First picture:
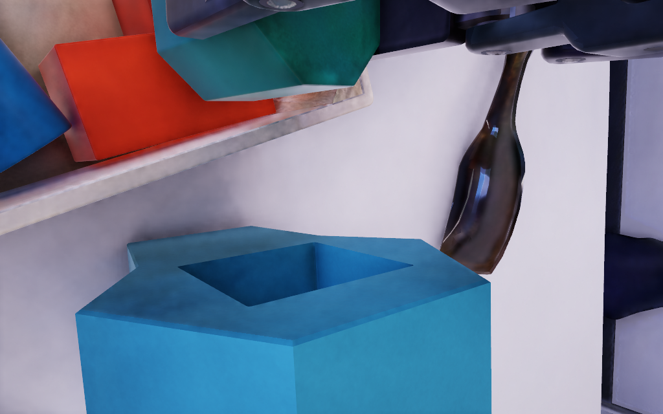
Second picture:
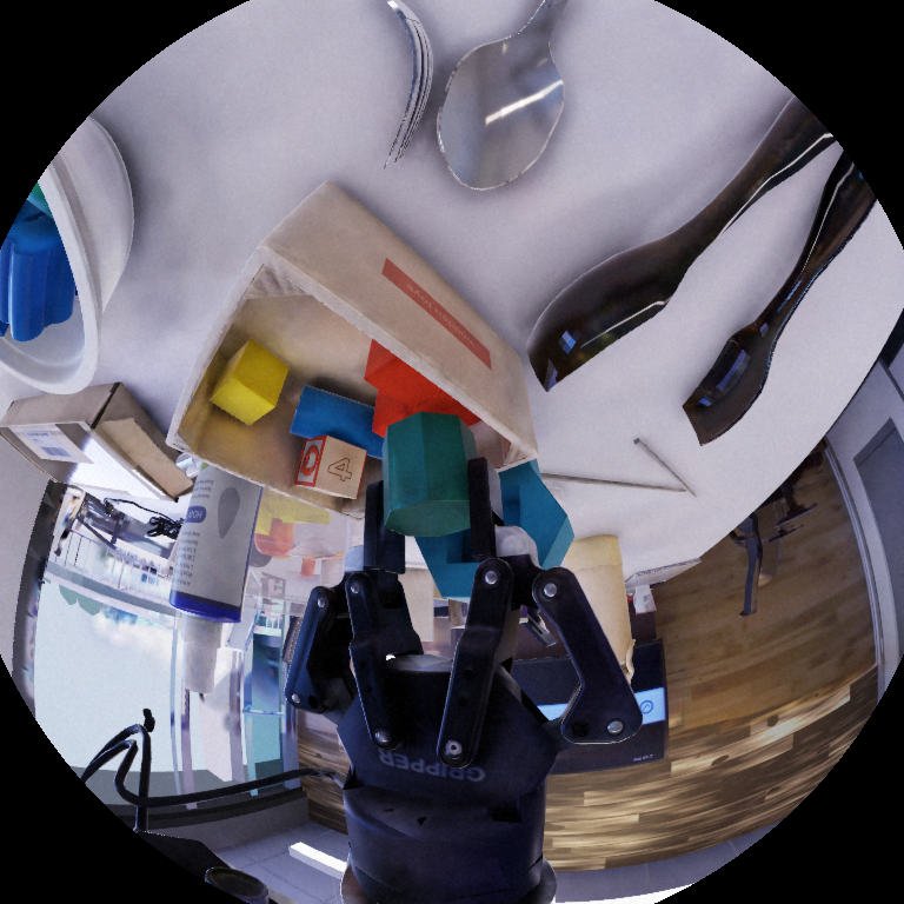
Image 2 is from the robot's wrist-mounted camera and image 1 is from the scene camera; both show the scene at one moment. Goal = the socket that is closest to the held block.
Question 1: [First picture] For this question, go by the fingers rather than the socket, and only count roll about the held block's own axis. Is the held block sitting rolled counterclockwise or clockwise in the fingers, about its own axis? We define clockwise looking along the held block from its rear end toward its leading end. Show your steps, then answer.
Across its leading end, its midline runs from (241, 93) to (303, 94)
Square in the fingers, that would run from (239, 94) to (305, 94)
So it's rolled about 6° counterclockwise
So: counterclockwise
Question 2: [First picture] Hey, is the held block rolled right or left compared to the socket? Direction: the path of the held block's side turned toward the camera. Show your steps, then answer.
Across its leading end, its midline runs from (241, 93) to (303, 94)
Matched to the socket, that would run from (237, 94) to (306, 94)
So it's rolled about 10° right
So: right
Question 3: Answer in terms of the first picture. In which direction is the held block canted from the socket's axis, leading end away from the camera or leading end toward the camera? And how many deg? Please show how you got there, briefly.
If it were straight, the held block would be seen about 98° from end-on
It's seen about 95° from end-on
Its rear end leans 98 - 95 = 3° toward the camera, so its leading end points away from the camera
So: away, 3°
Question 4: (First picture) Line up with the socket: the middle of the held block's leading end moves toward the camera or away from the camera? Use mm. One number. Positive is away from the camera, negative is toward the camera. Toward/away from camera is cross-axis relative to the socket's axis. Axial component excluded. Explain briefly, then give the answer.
The first picture: leading end at (273, 94), socket at (290, 266)
The second picture: leading end at (452, 493), socket at (483, 524)
Let g be the gap along the axis, d the offset away from the first picture's camera, and s the offset to the right in the first picture
s ≈ -1.5 mm
In the first picture it looks 41.9 mm out along the axis: 0.97 g + 0.24 d = 41.9
In the second picture it looks -1.7 mm across the axis (down is positive): -0.97 d - 0.24 s = -1.7
Solving: g = 42.7 mm, d = 2.1 mm
So: -2.1
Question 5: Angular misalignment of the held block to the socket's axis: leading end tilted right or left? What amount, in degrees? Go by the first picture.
right, 1°
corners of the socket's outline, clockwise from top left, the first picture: (176, 266), (314, 241), (414, 265), (248, 307)
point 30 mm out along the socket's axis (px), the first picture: (283, 145)
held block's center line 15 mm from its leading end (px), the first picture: (268, 30)
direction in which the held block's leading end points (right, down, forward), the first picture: [0.06, 0.98, 0.17]
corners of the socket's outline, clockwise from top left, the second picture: (450, 494), (519, 484), (521, 559), (446, 563)
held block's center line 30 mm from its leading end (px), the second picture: (418, 468)
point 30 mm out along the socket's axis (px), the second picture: (462, 507)
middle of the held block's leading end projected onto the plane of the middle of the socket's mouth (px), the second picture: (482, 520)
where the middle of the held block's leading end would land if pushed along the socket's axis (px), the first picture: (284, 264)
